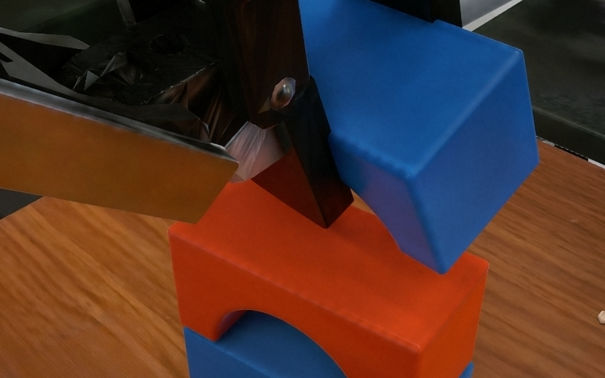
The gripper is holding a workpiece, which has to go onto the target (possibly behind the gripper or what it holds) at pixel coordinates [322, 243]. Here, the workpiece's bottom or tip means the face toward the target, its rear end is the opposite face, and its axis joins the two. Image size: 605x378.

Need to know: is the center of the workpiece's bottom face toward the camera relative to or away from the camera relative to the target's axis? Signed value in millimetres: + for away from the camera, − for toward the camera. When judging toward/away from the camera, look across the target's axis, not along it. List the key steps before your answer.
Bottom at (368, 153), target at (322, 243)
Gap along the axis ≈ 16.0 mm
Pushed straight on, it lands at (364, 215)
Its miss has a component of 28.9 px away from the camera
Scale that way ≈ 3.14 px/mm
Offset = 28.9 / 3.14 = 9.2 mm
Answer: +9.2
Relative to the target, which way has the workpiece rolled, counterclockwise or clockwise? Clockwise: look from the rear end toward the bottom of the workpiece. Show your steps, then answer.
Across its bottom, its midline runs from (321, 205) to (413, 104)
Matched to the target, that would run from (332, 210) to (401, 100)
So it's rolled about 11° clockwise
Answer: clockwise
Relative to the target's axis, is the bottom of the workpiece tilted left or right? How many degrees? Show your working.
Bottom at (368, 153)
20 mm back along its center line: (340, 87)
If it were straight, that would be at (372, 64)
The difference has a component of 31.3 px left
At about 5.54 px/mm, that's 31.3 / 5.54 = 5.6 mm
Its rear end leans asin(5.6 / 20) = 16° that way, so its bottom points right
Answer: 16° right
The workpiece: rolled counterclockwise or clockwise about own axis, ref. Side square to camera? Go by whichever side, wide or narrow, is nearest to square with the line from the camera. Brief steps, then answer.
Across its bottom, its midline runs from (321, 205) to (413, 104)
Square to the camera, that would run from (301, 181) to (436, 125)
So it's rolled about 32° counterclockwise
Answer: counterclockwise
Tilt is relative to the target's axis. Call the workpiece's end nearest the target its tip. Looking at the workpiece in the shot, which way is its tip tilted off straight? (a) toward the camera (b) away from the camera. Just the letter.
b
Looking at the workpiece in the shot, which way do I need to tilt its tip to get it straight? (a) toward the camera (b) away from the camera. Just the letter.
a
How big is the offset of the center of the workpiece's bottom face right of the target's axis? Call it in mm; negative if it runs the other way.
+8.5
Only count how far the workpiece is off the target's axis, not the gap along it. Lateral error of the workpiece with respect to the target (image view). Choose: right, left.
Right
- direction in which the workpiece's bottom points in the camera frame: [0.36, 0.55, 0.75]
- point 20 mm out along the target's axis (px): (323, 163)
